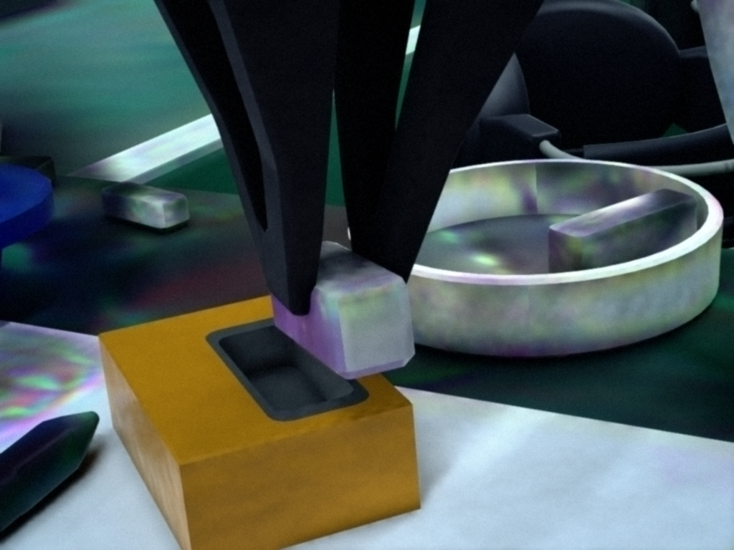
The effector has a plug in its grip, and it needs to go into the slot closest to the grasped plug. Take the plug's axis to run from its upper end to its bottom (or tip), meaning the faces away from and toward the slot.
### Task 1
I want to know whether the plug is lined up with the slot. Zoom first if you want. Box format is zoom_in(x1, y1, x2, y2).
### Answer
zoom_in(150, 110, 590, 550)
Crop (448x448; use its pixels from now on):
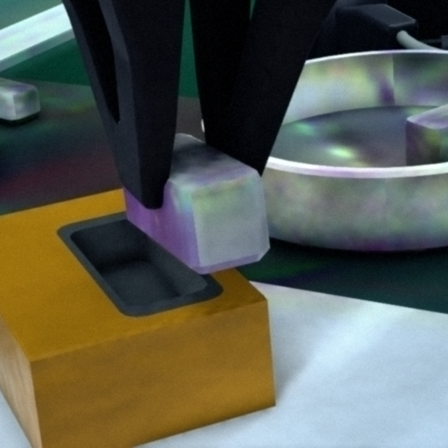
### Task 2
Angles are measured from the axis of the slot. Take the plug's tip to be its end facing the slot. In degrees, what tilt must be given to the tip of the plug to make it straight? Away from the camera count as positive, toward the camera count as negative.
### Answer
+6°
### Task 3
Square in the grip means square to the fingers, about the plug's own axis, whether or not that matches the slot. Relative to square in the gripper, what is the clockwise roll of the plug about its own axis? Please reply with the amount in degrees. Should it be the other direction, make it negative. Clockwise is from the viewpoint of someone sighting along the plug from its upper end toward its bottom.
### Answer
1
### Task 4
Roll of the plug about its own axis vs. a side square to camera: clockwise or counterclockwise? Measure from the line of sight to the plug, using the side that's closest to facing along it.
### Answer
counterclockwise
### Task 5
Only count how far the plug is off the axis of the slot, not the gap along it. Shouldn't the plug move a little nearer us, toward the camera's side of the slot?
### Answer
No
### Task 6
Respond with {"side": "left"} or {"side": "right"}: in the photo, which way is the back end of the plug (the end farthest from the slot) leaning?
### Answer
{"side": "left"}
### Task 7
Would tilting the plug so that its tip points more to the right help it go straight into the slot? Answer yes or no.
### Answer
no
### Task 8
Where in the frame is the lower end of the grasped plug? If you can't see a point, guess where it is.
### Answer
(196, 242)
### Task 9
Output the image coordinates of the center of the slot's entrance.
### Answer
(135, 258)
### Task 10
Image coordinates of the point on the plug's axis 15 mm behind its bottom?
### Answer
(185, 161)
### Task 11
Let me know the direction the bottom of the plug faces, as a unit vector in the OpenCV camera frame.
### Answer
[0.12, 0.96, 0.26]
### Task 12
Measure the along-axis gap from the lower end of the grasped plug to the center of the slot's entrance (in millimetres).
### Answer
8.3 mm
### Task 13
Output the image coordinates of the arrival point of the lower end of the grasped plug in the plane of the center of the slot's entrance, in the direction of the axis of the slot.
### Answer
(200, 284)
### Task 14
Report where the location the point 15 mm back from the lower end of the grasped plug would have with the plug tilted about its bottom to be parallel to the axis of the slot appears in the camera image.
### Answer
(188, 164)
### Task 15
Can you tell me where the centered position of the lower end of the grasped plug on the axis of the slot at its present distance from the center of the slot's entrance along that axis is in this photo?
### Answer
(130, 218)
